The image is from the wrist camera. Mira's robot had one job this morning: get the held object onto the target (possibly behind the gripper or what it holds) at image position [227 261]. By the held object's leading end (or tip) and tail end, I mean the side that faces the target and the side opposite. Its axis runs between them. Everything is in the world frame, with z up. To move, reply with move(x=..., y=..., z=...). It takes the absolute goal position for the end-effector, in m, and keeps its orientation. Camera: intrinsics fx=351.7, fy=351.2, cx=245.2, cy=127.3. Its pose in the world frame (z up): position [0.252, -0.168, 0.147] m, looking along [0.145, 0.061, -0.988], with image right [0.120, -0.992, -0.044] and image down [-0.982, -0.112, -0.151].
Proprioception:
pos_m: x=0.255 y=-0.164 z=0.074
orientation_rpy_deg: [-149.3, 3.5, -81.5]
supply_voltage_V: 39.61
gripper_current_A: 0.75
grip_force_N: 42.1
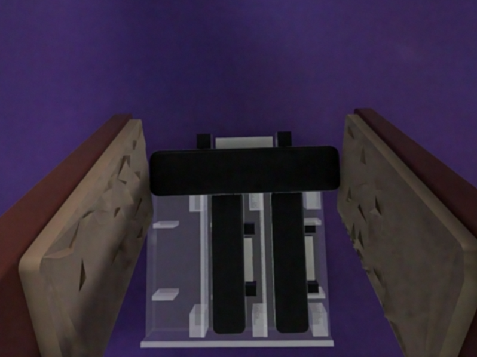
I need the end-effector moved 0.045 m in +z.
move(x=0.255, y=-0.164, z=0.119)
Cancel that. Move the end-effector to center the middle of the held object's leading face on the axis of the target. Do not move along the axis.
move(x=0.228, y=-0.161, z=0.074)
